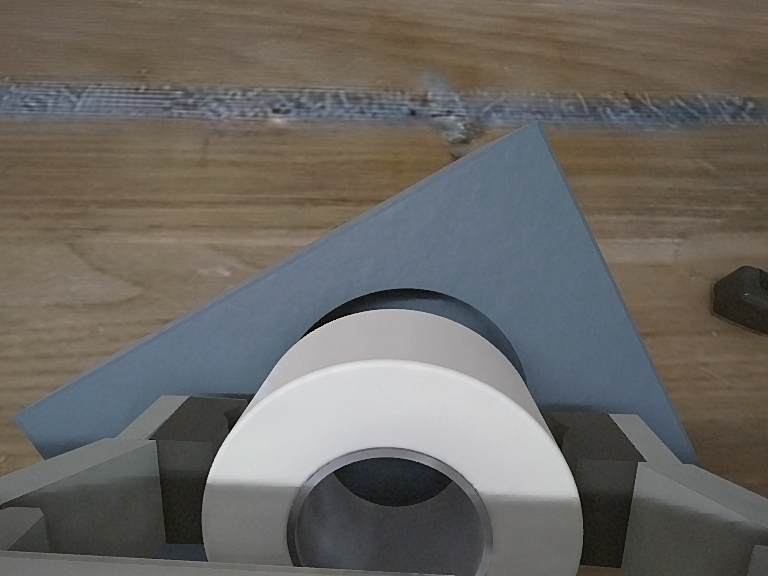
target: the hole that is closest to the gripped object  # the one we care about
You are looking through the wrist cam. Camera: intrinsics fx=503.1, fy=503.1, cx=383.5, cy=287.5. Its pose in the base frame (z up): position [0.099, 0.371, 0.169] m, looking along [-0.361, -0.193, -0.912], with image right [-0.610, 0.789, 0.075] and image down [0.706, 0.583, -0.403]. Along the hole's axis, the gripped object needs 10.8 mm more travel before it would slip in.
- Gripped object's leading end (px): (394,445)
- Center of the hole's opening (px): (403,416)
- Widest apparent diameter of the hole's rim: 260 px
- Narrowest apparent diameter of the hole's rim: 244 px
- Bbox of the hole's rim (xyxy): [271, 288, 529, 535]
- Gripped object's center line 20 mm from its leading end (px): (390,517)
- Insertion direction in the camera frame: [-0.10, -0.14, 0.98]
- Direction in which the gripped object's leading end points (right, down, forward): [0.05, -0.23, 0.97]
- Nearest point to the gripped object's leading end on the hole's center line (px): (411,439)
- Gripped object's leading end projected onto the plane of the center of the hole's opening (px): (388,421)
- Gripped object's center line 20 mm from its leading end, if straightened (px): (410,506)
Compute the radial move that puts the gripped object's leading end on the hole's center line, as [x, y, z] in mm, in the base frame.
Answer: [-2.7, 1.9, 0.5]
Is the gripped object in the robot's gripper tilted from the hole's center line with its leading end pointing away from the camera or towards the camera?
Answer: Towards
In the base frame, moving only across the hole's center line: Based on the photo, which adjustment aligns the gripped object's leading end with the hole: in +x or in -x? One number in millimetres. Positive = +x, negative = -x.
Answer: -2.7
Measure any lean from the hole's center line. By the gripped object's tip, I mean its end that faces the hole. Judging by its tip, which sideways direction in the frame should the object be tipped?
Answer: Left
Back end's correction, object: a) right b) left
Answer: a
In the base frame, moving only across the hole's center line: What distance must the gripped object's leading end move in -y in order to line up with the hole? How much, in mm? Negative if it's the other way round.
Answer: -1.9
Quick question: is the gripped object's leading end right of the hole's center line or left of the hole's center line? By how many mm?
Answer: Left, 3.4 mm
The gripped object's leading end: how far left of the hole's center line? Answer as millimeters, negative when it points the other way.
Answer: 3.4
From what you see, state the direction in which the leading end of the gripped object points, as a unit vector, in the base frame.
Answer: [-0.55, -0.28, -0.79]
